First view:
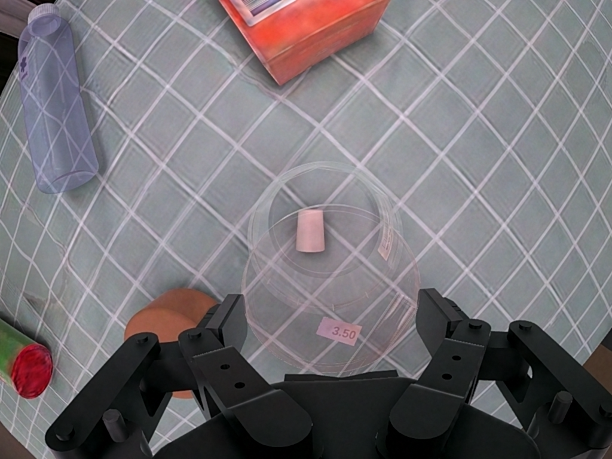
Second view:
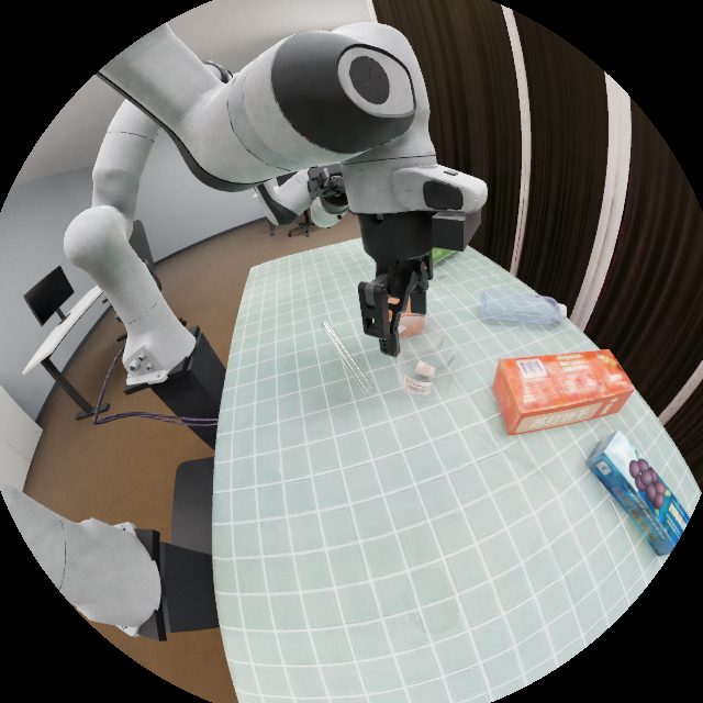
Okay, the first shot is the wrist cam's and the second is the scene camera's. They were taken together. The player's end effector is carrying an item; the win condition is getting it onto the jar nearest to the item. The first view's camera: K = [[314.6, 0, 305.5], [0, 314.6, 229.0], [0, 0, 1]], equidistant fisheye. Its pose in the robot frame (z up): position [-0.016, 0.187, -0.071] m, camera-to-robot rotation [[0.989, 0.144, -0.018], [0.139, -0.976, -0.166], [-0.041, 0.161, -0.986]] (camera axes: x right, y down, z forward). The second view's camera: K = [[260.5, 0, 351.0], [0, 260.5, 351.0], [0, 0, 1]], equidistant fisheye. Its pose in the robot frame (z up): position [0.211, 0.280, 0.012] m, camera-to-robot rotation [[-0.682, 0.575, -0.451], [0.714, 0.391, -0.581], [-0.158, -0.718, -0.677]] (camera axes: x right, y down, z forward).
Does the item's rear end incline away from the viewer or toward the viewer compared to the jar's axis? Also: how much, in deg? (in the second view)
0°
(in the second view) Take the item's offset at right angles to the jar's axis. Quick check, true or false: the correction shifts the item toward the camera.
True
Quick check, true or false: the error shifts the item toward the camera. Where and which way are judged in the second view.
False
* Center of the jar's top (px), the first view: (325, 241)
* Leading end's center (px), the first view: (331, 290)
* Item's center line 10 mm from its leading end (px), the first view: (332, 298)
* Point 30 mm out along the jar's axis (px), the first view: (327, 256)
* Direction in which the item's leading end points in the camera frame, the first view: [0.04, -0.16, 0.99]
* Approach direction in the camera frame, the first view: [0.04, -0.16, 0.99]
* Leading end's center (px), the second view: (411, 337)
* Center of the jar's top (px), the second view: (427, 347)
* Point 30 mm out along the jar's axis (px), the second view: (428, 329)
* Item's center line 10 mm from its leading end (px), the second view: (411, 332)
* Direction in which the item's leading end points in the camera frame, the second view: [0.16, 0.71, 0.68]
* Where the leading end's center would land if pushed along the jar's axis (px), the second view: (411, 343)
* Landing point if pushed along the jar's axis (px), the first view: (330, 283)
